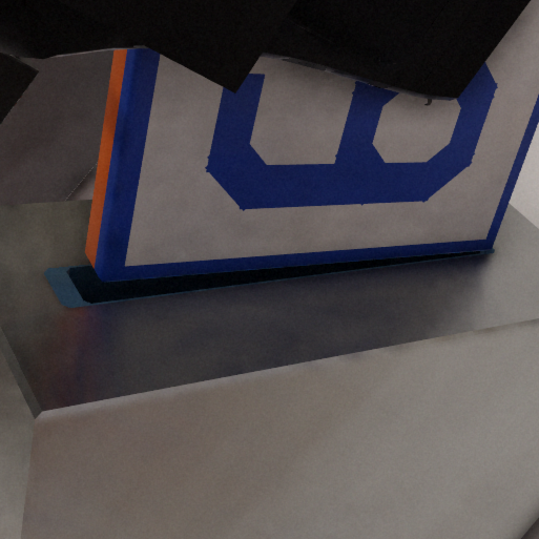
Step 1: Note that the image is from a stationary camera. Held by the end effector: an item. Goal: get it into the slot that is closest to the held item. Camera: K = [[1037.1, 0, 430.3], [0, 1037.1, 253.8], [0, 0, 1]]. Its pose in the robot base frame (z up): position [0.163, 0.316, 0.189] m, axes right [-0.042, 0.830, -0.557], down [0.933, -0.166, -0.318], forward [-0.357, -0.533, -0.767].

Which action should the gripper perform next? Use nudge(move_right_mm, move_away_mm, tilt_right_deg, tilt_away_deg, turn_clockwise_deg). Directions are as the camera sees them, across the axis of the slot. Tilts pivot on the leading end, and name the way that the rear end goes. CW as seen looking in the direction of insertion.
nudge(-1.6, -2.4, 0, -1, -2)
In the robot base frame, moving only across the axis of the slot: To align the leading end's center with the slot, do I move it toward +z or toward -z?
+z
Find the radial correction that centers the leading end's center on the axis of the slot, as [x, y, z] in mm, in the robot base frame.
[1.6, -0.3, 2.4]
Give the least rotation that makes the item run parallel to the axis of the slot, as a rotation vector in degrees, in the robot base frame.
[0, 0, 0]
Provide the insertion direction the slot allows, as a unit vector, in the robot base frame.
[0.61, -0.63, -0.48]
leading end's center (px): [310, 253]
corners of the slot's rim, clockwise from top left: [64, 268], [455, 226], [483, 253], [85, 304]
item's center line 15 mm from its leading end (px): [332, 171]
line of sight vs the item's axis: 60°
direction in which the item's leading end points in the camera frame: [-0.28, 0.83, 0.48]
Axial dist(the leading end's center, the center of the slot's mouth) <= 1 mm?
yes
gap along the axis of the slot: 0.3 mm
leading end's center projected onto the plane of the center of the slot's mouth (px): [310, 254]
